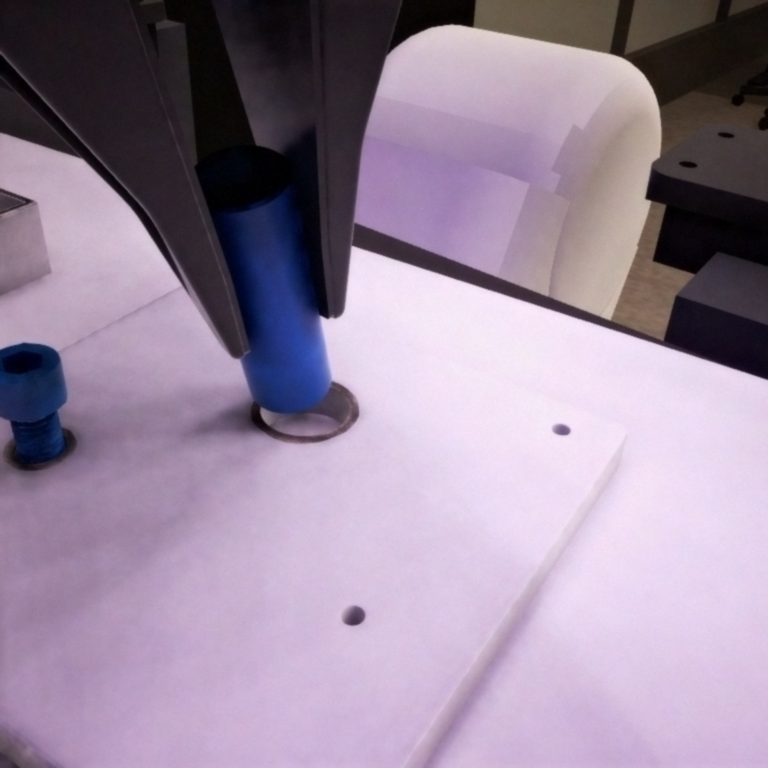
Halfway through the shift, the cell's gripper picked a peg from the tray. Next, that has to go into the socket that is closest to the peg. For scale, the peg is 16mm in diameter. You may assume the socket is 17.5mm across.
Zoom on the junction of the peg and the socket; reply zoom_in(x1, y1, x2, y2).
zoom_in(90, 70, 520, 500)
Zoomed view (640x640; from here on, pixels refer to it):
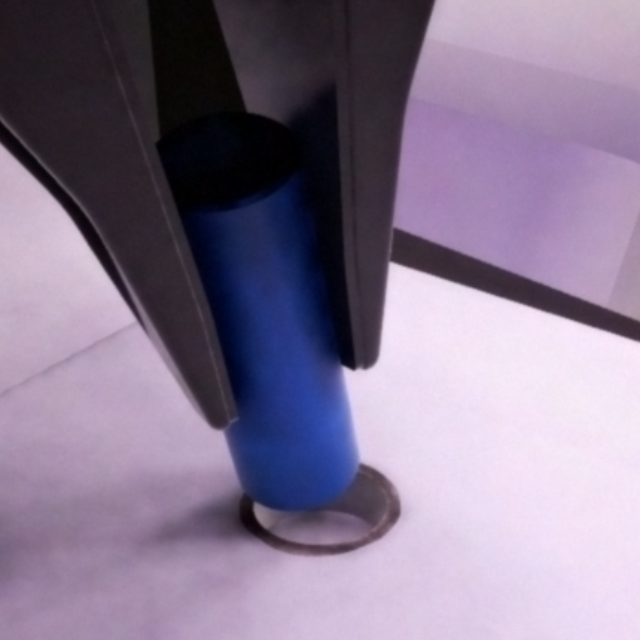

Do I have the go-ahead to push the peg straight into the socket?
No. Swing the peg's top 8.0° right and 15.6° farther from the camera, pivoting on its lower end. Move the peg 2.7 mm right. Then slide it straight in.

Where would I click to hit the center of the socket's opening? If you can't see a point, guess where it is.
(320, 503)

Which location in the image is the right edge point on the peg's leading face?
(360, 457)

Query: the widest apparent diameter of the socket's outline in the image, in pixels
133 px

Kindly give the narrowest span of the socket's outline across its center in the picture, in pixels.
79 px

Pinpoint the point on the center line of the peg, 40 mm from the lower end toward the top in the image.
(237, 224)

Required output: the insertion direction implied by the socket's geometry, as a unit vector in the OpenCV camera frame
[-0.04, 0.82, 0.57]

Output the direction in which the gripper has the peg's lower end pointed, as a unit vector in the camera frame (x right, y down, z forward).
[0.07, 0.63, 0.78]

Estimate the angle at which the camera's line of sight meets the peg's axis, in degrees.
40.5°

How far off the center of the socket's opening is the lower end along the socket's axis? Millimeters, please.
6.4 mm

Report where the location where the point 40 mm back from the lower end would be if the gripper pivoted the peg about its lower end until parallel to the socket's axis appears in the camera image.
(290, 169)

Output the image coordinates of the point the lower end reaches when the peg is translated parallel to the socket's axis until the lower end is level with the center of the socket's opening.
(300, 504)

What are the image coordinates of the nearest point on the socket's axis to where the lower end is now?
(320, 464)
